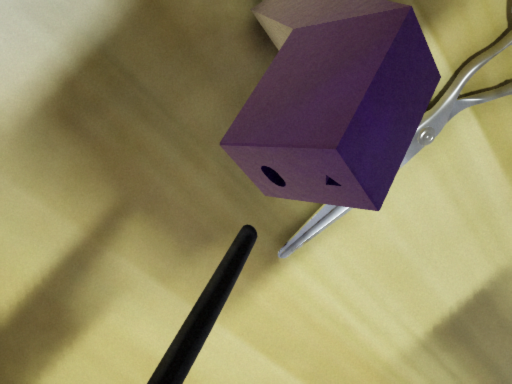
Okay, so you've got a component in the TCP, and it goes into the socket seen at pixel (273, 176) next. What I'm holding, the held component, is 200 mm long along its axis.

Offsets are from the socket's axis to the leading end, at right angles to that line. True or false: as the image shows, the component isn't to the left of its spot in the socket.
True
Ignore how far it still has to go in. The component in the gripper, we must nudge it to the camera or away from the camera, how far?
Away from the camera, 6.4 mm.
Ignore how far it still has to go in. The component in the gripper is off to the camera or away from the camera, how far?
To the camera, 6.4 mm.
